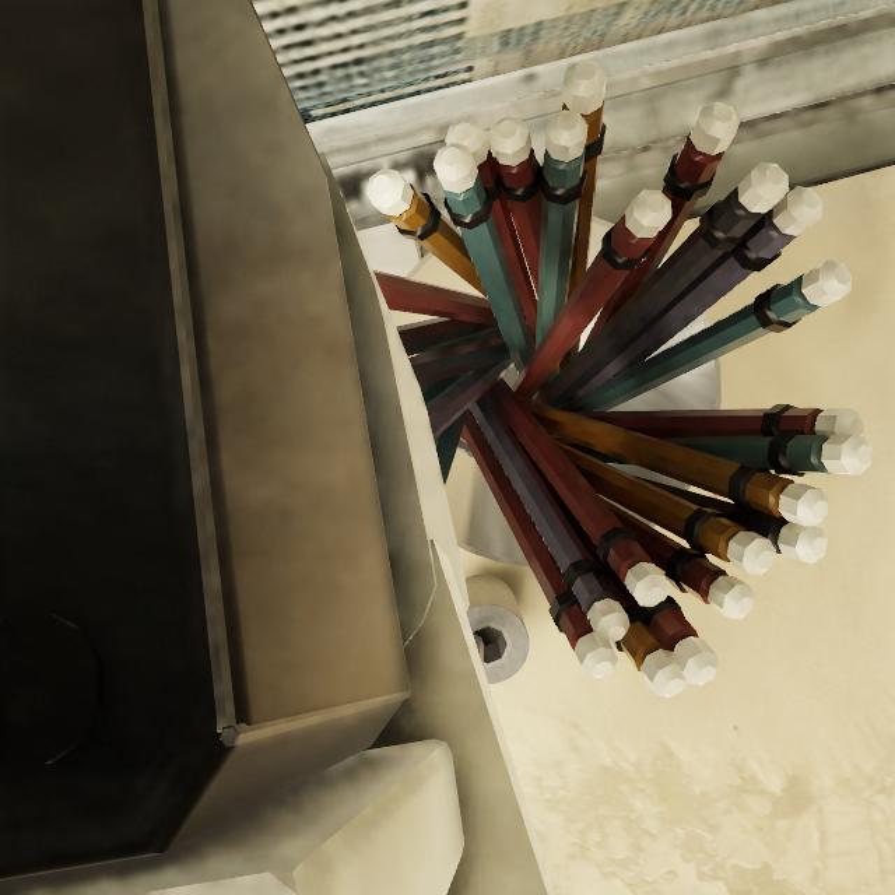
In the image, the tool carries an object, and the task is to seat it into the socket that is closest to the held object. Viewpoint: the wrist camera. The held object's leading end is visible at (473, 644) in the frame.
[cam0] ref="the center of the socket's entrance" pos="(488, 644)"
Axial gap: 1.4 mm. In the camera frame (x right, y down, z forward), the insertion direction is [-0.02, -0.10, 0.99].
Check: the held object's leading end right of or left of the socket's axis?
Left
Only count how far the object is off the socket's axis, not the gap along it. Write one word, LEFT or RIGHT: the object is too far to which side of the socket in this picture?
LEFT
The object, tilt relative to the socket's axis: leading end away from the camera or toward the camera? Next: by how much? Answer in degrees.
Unclear from this view: somewhere between 24 deg toward and 25 deg away. A closer look or another angle would help.
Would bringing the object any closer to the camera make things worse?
Yes
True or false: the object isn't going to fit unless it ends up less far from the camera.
False
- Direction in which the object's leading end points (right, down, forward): [0.06, -0.03, 1.00]
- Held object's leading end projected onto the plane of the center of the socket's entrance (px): (472, 643)
